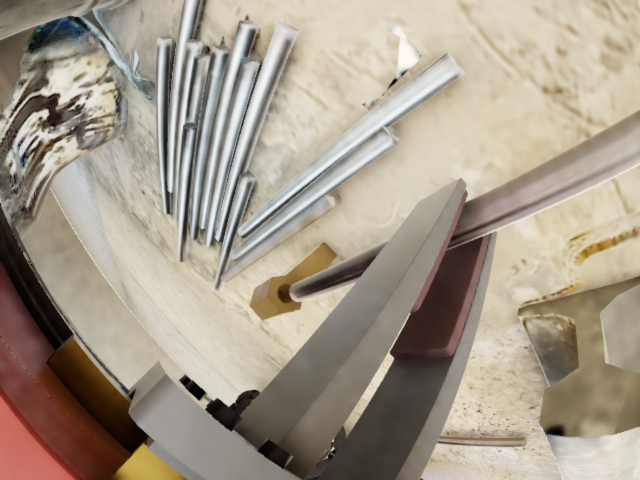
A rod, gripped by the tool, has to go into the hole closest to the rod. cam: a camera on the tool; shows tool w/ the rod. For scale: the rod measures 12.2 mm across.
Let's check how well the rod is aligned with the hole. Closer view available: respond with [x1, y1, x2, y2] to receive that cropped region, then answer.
[250, 240, 350, 340]
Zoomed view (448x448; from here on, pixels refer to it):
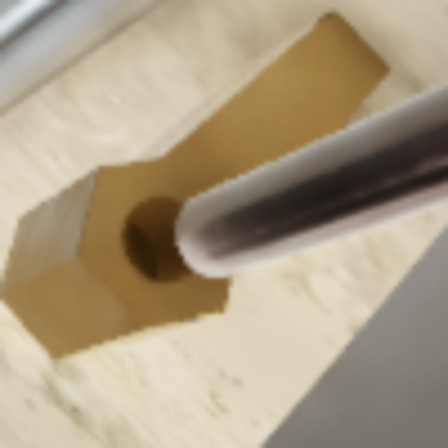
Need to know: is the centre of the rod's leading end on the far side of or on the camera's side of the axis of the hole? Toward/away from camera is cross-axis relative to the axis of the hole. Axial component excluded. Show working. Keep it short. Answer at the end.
Leading end at x=211, y=235, hole at x=163, y=239
Gap along the axis ≈ 7.6 mm
Pushed straight in, it lands at x=187, y=246
Its miss has a component of 18.6 px away from the camera
Scale that way ≈ 5.85 px/mm
Offset = 18.6 / 5.85 = 3.2 mm
Answer: far side
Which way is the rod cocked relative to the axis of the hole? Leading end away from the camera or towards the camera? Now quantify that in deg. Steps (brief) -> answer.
If it were straight, the rod would be seen about 31° from end-on
It's seen about 28° from end-on
Its back end leans 31 - 28 = 3° towards the camera, so its leading end points away from the camera
Answer: 3 deg away
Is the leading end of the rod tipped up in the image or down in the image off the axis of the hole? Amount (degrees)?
2 deg up
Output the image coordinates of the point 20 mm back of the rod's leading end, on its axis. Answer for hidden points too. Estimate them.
x=278, y=210
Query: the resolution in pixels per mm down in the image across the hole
6.7
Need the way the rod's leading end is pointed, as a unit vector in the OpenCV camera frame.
[-0.51, 0.32, 0.80]
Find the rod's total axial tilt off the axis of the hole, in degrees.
3
